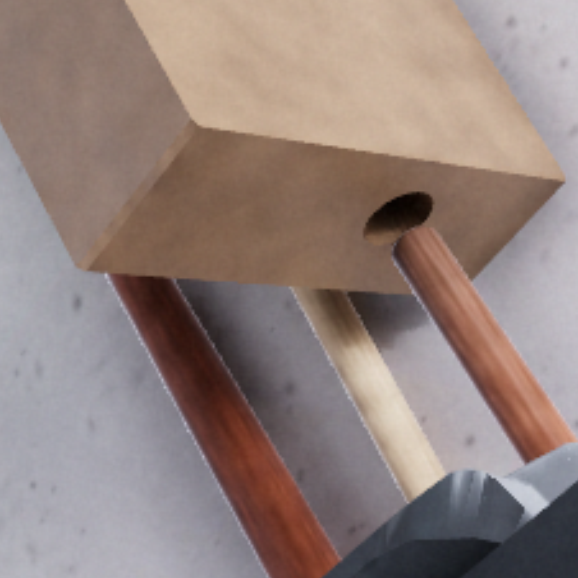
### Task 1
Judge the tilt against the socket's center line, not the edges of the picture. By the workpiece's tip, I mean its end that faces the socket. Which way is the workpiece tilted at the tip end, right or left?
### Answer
Left
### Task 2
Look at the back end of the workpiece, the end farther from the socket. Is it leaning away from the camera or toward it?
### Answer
Away
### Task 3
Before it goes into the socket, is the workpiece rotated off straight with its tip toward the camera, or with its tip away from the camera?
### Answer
It's rotated with its tip toward the camera.
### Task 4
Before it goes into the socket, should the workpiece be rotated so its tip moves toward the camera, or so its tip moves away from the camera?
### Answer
It should be rotated so its tip moves away from the camera.
